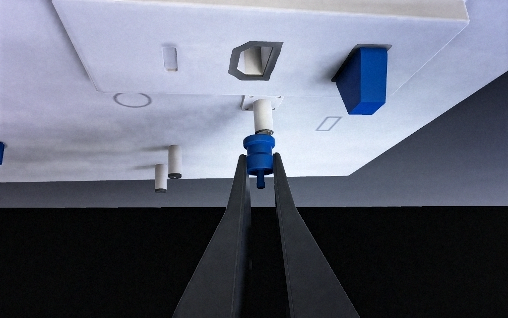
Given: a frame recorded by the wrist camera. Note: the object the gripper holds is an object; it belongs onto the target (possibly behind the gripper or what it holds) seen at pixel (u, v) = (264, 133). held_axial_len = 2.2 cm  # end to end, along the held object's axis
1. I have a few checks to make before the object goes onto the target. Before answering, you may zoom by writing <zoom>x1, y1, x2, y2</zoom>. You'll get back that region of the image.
<zoom>210, 110, 320, 220</zoom>
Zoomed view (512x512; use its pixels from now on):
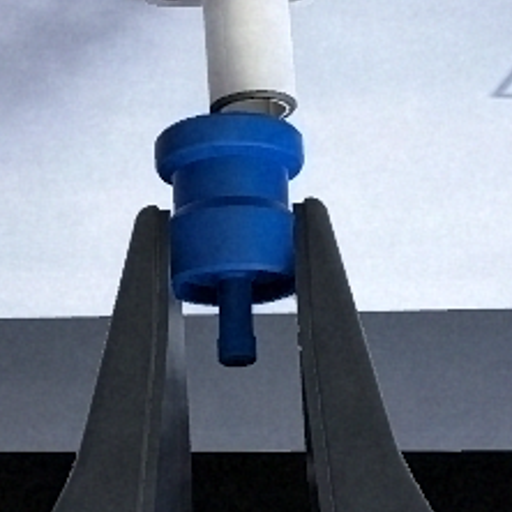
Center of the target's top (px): [253, 112]
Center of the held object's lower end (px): [228, 138]
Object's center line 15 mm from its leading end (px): [234, 291]
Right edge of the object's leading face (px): [303, 134]
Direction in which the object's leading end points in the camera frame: [-0.03, -0.95, 0.32]
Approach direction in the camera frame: [-0.06, -0.95, 0.30]
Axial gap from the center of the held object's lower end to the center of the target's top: 3 mm
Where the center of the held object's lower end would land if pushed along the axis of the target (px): [226, 106]

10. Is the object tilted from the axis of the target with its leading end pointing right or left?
Right

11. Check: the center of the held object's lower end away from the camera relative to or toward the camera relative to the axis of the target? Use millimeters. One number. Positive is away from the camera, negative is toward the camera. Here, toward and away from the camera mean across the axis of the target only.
-2

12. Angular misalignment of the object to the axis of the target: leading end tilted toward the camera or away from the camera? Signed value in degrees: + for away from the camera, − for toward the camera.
1

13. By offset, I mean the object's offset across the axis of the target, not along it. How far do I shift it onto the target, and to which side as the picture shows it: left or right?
3 mm to the right

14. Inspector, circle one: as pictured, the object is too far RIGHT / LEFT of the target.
Left
